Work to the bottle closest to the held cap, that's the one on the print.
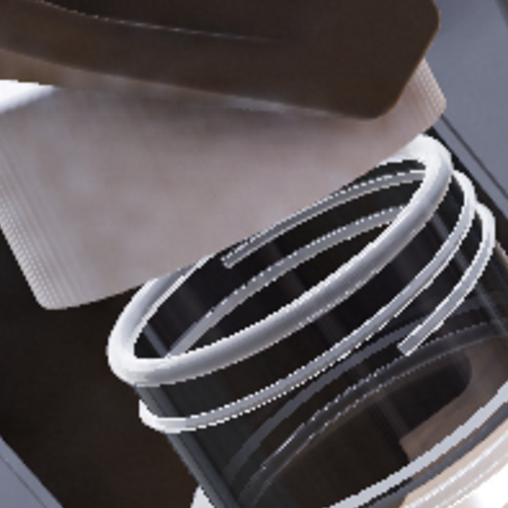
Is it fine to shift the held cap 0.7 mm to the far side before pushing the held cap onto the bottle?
No. That move goes the wrong way. Swing the held cap's back end 6° left and 8° to the near side, pivoting on its lower end. Shift the held cap 0.7 mm to the near side. Then push it straight on.

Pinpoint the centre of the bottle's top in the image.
(271, 247)

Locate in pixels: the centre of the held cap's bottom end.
(243, 209)

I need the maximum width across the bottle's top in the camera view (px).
399

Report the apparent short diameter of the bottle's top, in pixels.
114

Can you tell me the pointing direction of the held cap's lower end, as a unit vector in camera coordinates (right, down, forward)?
[0.44, 0.88, 0.17]

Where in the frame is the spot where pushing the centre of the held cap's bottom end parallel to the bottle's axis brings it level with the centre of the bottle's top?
(267, 246)

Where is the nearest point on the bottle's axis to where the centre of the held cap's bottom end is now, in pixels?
(246, 209)
